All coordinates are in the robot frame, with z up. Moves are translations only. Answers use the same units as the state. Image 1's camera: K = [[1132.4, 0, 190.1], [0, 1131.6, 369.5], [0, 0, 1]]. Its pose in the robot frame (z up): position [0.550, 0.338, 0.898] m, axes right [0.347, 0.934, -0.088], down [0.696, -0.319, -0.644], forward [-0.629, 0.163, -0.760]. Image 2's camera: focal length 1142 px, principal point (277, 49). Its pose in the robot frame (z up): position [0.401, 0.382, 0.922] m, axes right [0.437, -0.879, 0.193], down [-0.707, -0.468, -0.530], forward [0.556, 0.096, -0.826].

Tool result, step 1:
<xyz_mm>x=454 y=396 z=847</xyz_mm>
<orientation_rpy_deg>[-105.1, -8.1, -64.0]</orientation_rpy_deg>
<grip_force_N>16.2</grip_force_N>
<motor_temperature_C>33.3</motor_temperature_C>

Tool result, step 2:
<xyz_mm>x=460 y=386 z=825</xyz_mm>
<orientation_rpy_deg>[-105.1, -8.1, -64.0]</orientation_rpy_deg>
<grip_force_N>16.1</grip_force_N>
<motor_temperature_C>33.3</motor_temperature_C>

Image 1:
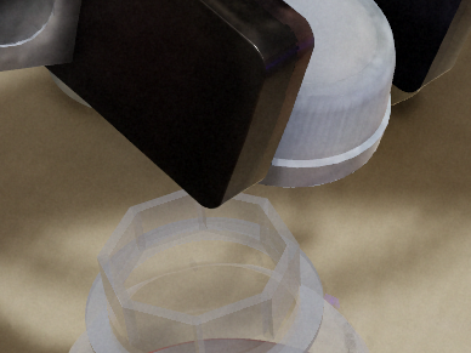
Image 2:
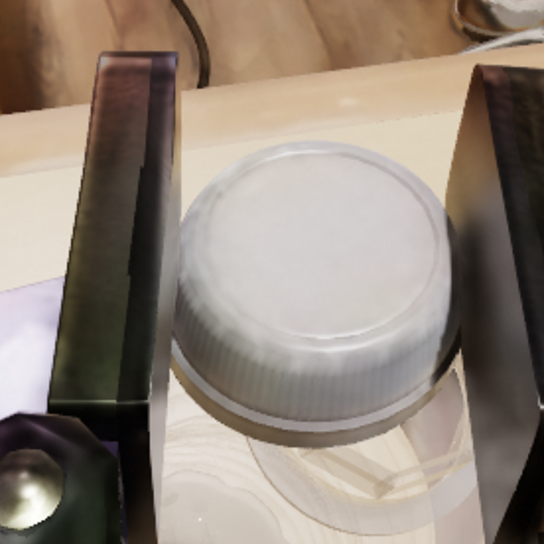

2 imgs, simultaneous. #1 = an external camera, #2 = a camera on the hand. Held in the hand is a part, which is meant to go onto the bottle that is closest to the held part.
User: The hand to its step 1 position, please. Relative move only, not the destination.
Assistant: x=-6 y=10 z=22
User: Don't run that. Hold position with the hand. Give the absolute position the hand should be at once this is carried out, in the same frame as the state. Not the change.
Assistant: x=460 y=386 z=825
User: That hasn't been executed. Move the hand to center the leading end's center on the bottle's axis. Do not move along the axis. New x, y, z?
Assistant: x=465 y=374 z=825
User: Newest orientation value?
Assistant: [-105.1, -8.1, -64.0]
